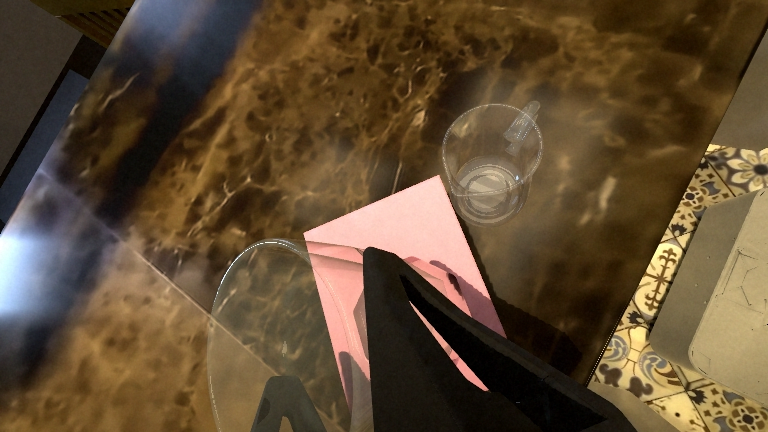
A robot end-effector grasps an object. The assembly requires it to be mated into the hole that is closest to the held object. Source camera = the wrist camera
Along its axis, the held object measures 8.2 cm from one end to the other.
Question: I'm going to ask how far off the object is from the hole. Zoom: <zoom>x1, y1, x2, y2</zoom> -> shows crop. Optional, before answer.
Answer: <zoom>200, 42, 590, 432</zoom>
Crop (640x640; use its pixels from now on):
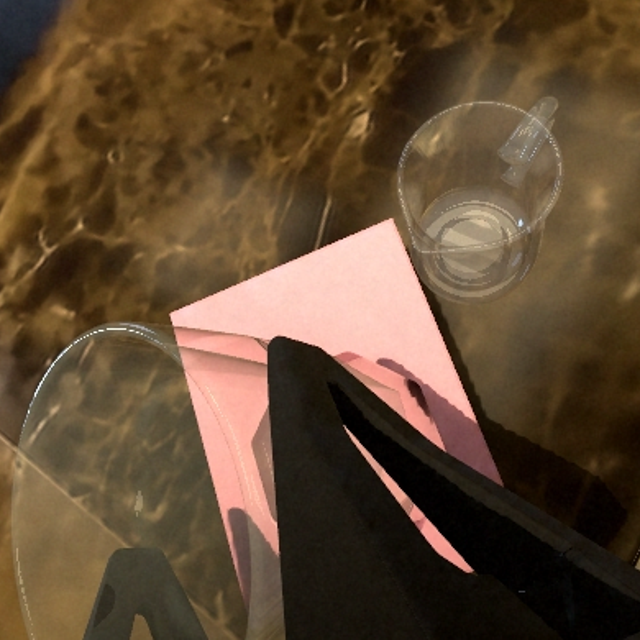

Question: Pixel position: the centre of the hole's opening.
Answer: (344, 452)

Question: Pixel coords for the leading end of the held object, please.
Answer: (336, 456)

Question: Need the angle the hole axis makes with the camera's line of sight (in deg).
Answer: 14

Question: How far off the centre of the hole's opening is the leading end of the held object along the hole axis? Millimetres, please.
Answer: Hard to tell from nearly end-on: probably 11 to 32 mm. A side view would help.

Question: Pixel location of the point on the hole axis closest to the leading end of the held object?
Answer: (325, 462)

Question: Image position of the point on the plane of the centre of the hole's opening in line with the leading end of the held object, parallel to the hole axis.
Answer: (353, 447)

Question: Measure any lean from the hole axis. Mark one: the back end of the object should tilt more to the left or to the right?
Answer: right

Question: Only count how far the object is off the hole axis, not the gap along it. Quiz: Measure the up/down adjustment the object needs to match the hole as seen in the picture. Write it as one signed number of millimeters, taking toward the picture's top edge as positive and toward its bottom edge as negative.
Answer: -2.1 mm

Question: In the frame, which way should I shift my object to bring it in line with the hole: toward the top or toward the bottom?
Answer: bottom

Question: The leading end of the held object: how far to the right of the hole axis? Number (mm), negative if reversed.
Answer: 3.5

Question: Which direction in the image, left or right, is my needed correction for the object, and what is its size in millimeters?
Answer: Left, 3.5 mm

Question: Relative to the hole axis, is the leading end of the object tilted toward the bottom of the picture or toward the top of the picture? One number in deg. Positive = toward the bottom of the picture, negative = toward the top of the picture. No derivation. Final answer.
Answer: -3

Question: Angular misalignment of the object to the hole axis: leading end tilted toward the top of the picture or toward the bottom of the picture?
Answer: up
